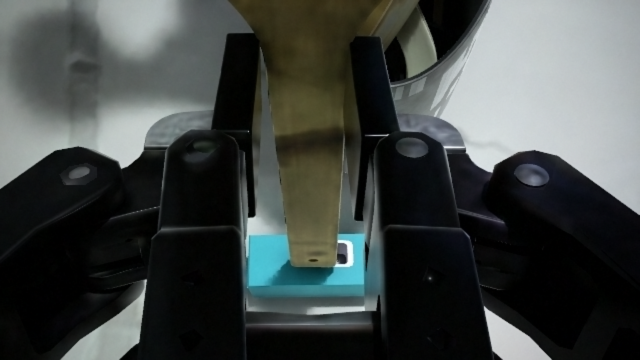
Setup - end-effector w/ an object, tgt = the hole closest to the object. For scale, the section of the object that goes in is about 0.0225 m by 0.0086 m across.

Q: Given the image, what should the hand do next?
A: Move the object 4.5 mm right and 4.1 mm toward the top of the picture. Then slide it straight in.

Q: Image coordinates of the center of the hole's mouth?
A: [322, 253]

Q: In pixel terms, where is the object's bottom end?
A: [313, 259]

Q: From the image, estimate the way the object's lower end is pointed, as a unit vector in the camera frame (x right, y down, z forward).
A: [0.00, 0.38, 0.93]

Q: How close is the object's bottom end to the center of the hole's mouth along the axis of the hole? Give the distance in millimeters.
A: Hard to tell from nearly end-on: roughly 0 to 28 mm. A look from the side would settle it.

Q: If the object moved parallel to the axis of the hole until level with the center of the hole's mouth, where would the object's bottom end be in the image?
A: [313, 261]
